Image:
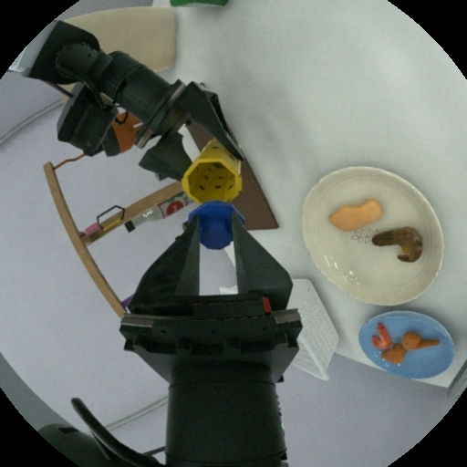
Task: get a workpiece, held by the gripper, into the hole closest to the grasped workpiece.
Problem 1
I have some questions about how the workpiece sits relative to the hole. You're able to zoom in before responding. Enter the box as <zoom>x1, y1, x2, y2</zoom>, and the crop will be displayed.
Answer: <zoom>150, 120, 290, 260</zoom>
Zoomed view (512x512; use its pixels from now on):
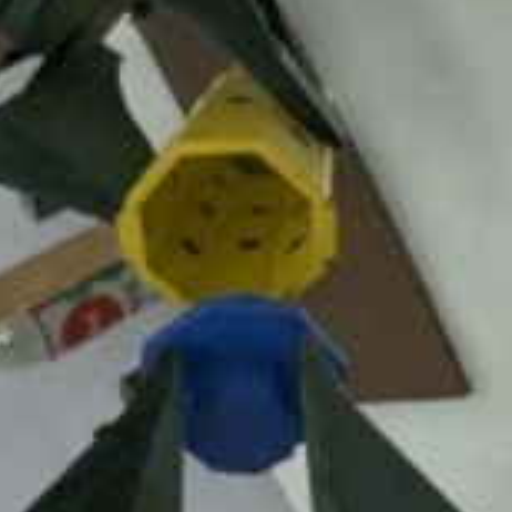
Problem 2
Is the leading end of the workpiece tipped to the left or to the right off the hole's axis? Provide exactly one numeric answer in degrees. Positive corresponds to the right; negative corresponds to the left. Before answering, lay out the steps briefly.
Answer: Leading end at (240, 350)
20 mm back along its center line: (241, 408)
If it were straight, that would be at (229, 401)
The difference has a component of 13.4 px to the right
At about 4.53 px/mm, that's 13.4 / 4.53 = 3.0 mm
Its back end leans asin(3.0 / 20) = 9° that way, so its leading end points to the left
=> -9
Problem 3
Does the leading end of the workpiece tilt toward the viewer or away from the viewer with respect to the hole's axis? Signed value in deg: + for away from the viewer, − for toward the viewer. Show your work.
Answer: Leading end at (240, 350)
20 mm back along its center line: (241, 408)
If it were straight, that would be at (229, 401)
The difference has a component of 4.5 px away from the viewer
At about 3.54 px/mm, that's 4.5 / 3.54 = 1.3 mm
Its back end leans asin(1.3 / 20) = 4° that way, so its leading end points toward the viewer
=> -4
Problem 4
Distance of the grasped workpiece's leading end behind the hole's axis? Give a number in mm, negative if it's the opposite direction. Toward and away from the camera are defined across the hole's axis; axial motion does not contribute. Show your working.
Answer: Leading end at (240, 350), hole at (225, 234)
Gap along the axis ≈ 7.1 mm
Pushed straight in, it lands at (243, 334)
Its miss has a component of 91.6 px away from the viewer
Scale that way ≈ 3.62 px/mm
Offset = 91.6 / 3.62 = 25.3 mm
=> 25.3
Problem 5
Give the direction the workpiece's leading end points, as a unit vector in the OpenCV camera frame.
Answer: [-0.08, -0.71, 0.70]
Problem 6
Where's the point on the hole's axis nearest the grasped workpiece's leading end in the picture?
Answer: (221, 248)
